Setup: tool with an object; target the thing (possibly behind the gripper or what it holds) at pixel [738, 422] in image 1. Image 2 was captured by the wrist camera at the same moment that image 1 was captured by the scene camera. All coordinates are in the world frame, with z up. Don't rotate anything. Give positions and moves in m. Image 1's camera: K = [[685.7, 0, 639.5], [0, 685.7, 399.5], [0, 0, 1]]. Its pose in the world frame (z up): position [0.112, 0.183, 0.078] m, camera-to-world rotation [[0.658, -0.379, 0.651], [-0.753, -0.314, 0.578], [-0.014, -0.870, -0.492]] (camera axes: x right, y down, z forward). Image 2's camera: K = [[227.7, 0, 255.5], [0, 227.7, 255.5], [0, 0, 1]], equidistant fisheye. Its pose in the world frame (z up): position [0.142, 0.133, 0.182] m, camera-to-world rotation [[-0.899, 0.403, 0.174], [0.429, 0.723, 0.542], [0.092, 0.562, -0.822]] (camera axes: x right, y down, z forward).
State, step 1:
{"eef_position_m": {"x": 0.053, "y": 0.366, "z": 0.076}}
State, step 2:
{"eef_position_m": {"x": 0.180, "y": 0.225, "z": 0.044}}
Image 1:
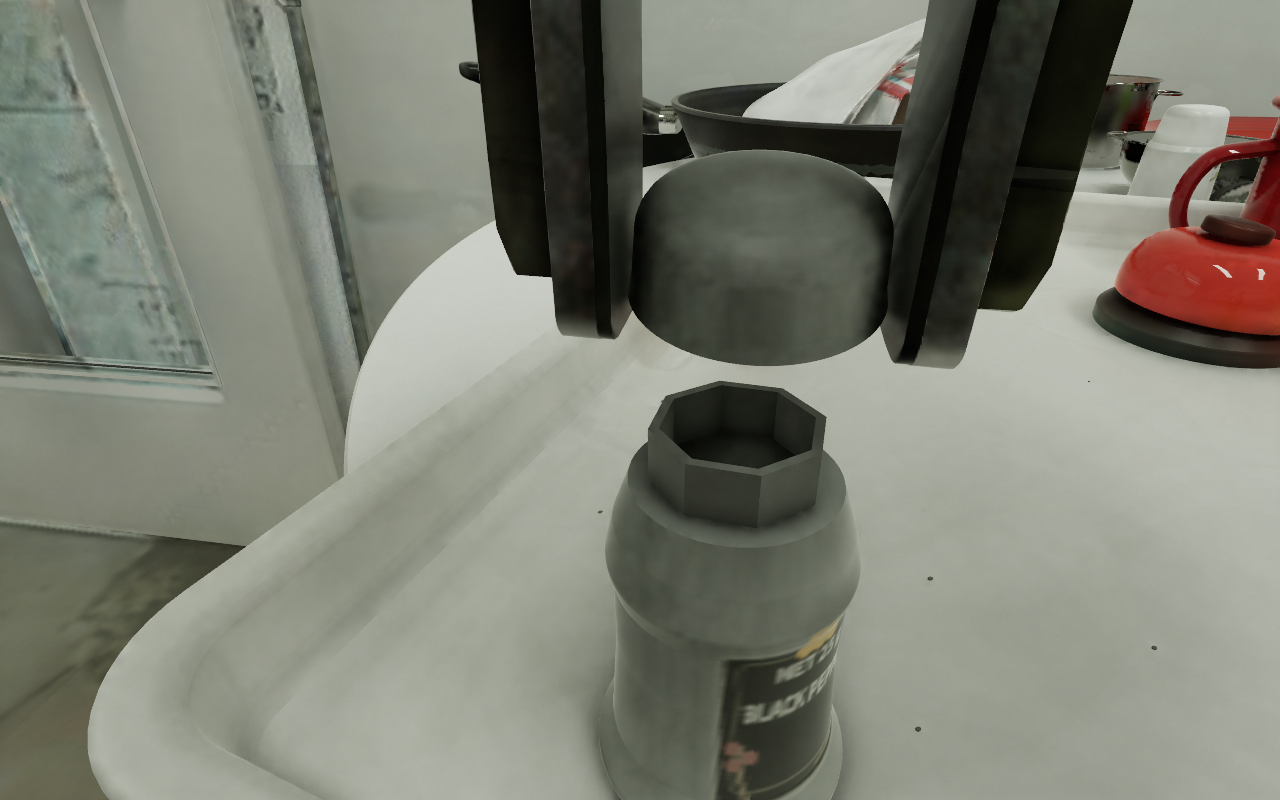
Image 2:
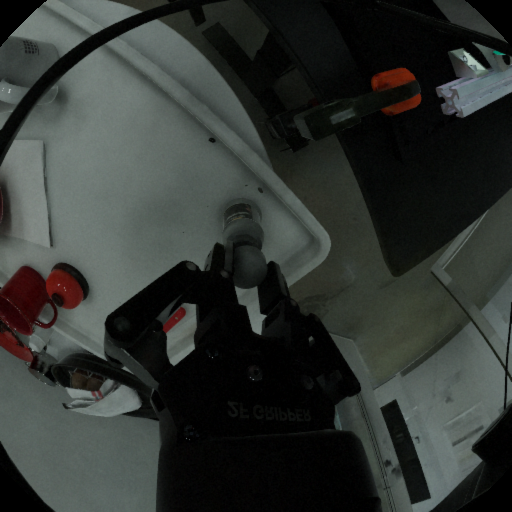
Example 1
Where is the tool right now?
{"x": 0.180, "y": 0.225, "z": 0.044}

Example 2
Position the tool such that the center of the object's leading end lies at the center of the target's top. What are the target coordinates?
{"x": 0.181, "y": 0.227, "z": 0.024}

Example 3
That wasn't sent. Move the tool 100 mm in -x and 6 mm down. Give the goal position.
{"x": 0.080, "y": 0.225, "z": 0.038}
